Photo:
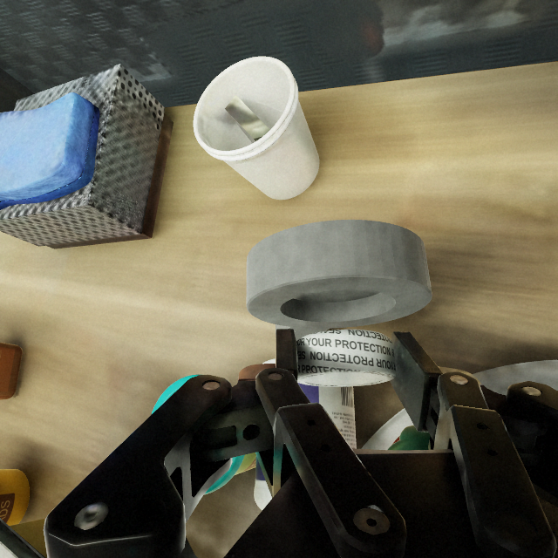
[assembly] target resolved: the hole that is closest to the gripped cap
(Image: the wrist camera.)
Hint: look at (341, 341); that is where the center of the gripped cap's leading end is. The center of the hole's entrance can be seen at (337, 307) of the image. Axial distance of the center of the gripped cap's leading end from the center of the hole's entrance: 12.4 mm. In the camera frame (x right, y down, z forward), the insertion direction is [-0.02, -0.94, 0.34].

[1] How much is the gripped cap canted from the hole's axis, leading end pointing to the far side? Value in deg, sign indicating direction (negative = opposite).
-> 3
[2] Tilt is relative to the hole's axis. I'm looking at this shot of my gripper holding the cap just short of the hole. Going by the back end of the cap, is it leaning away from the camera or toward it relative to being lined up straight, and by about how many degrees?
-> Toward the camera, 3°
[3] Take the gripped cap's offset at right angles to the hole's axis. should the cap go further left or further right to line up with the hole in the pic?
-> further left
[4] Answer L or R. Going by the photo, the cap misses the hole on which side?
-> R
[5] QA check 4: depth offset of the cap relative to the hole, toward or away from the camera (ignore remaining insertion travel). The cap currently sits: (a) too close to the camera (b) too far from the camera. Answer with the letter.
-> b
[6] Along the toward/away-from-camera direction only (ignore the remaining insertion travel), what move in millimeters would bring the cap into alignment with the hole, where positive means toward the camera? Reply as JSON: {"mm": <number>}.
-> {"mm": 6.1}
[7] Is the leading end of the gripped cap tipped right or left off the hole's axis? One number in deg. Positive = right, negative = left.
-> 0
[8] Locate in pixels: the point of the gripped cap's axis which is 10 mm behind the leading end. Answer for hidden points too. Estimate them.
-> (343, 366)
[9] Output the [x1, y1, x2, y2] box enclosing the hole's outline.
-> [280, 289, 395, 321]
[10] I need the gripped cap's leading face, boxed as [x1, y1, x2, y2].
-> [293, 328, 391, 352]
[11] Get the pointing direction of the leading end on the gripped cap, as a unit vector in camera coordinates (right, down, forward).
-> [-0.01, -0.92, 0.39]
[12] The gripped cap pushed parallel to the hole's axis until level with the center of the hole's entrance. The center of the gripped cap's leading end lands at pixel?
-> (339, 311)
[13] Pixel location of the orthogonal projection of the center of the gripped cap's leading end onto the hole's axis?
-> (339, 338)
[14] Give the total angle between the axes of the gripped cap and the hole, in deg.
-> 3
